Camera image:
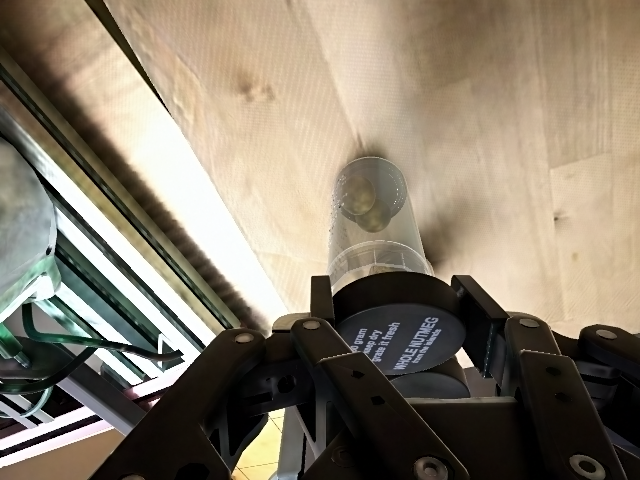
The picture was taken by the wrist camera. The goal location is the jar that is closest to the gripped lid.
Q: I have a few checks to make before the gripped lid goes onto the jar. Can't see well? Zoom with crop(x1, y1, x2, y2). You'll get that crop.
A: crop(270, 190, 510, 430)
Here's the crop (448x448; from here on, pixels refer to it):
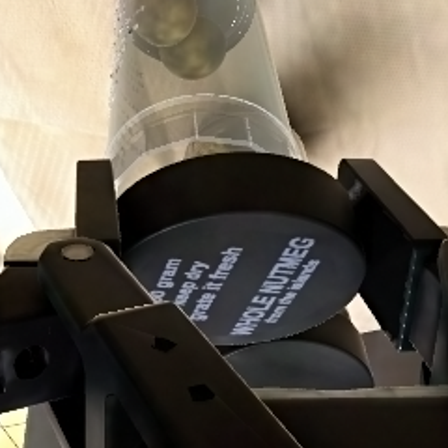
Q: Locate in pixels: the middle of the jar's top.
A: x=205, y=214
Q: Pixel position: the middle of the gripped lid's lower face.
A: x=227, y=228
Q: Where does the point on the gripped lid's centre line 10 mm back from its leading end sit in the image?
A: x=233, y=272
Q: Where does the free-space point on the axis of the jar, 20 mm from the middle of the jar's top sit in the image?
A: x=212, y=284
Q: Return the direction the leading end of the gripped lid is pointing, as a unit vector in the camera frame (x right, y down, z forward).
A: [0.00, -0.73, 0.69]
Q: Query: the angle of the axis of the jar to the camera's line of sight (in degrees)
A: 43°
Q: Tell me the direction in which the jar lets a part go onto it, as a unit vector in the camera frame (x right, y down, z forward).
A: [0.04, -0.57, 0.82]
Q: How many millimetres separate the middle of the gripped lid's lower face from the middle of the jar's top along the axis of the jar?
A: 11.7 mm
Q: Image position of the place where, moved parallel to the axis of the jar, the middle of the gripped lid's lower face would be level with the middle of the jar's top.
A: x=221, y=190
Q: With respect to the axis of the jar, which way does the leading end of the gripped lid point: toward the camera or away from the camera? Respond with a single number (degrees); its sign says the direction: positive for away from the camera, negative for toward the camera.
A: -12
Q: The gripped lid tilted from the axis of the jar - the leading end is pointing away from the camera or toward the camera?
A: toward
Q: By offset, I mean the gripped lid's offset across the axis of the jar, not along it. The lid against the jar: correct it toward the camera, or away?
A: away
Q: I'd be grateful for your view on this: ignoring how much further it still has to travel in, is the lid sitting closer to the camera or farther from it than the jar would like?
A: closer
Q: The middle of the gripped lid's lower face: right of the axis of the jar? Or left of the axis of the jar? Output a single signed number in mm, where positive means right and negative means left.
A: 4.1
